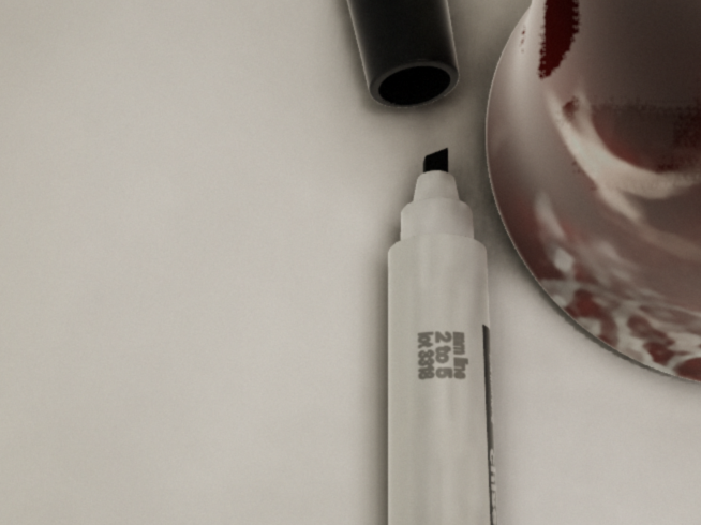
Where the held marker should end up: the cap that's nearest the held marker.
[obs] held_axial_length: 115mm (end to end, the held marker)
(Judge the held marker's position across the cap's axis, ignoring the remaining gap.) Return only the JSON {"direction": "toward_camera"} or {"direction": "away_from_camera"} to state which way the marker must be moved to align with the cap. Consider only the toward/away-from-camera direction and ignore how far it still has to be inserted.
{"direction": "away_from_camera"}
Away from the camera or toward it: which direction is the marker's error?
Toward the camera.
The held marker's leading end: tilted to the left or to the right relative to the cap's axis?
right
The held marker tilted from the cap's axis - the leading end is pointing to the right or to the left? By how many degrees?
8.5° right
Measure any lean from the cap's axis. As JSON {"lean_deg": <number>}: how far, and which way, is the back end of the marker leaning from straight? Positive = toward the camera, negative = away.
{"lean_deg": 6.2}
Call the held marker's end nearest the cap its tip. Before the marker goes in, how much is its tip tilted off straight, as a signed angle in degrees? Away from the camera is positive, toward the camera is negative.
+6.2°
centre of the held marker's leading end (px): (438, 150)
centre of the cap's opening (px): (414, 85)
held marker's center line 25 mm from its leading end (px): (441, 283)
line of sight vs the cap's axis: 61.2°
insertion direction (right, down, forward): [-0.17, -0.97, 0.20]
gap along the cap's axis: 14.0 mm
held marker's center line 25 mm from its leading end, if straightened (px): (463, 285)
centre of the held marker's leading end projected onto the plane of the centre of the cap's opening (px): (424, 79)
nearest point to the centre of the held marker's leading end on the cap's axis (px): (427, 156)
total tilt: 10.5°
